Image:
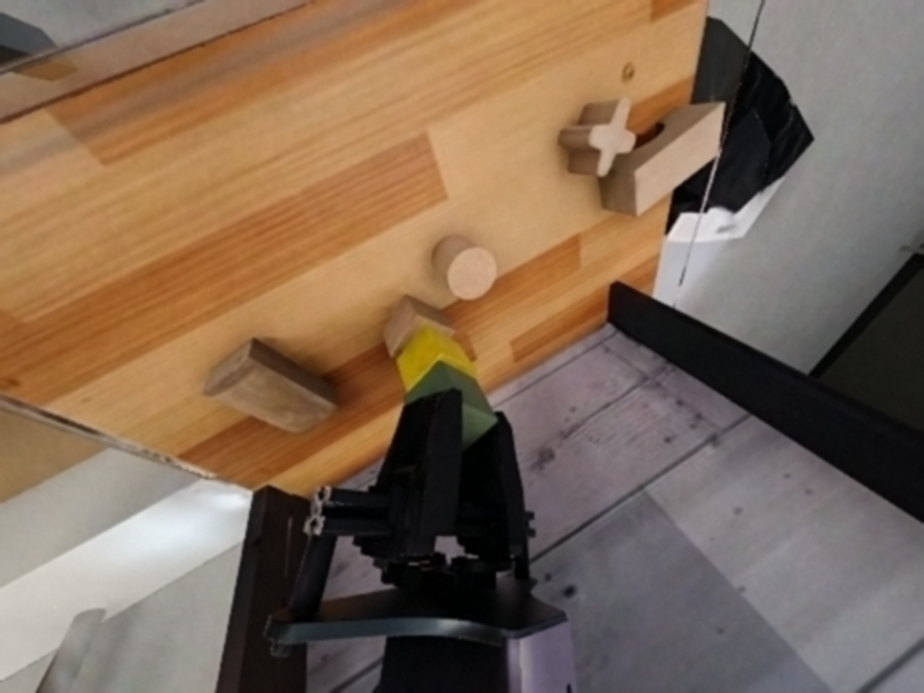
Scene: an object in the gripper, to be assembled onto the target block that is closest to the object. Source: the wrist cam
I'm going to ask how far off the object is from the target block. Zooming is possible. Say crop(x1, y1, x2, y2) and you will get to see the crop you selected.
crop(340, 320, 530, 510)
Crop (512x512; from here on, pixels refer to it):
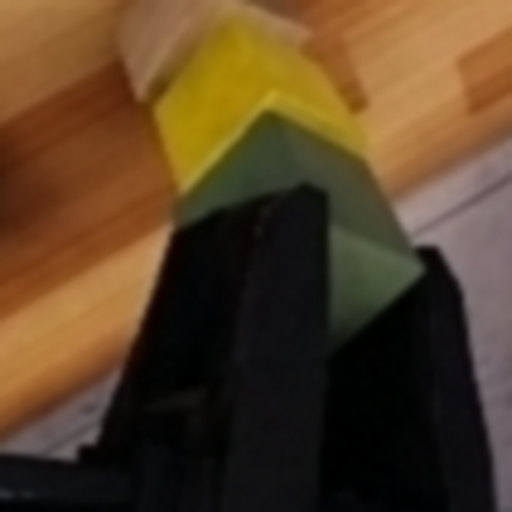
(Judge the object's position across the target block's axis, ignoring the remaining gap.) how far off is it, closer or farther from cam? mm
closer, 3 mm
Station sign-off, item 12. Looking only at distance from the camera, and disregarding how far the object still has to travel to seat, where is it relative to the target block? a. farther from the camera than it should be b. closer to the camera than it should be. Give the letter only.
b
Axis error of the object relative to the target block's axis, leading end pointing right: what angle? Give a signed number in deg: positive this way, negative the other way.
+5
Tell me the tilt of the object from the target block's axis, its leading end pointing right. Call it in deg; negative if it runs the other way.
+5
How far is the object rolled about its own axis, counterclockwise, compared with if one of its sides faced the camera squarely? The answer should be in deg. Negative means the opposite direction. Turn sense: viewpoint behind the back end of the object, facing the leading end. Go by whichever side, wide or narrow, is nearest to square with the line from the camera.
+34
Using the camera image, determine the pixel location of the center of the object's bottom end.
[270, 184]
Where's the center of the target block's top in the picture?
[281, 172]
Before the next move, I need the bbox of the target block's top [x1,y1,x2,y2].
[179, 91, 374, 240]
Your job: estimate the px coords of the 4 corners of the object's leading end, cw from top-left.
[267, 102], [368, 158], [272, 252], [165, 211]
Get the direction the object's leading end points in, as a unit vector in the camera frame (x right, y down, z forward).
[-0.31, -0.58, 0.76]
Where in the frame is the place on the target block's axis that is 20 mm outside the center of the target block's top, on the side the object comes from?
[320, 247]
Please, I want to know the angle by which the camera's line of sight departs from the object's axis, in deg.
47 degrees
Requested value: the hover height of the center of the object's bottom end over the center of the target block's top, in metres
0.004 m
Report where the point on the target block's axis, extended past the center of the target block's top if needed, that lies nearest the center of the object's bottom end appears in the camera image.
[288, 185]
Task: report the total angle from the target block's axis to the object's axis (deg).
5 degrees
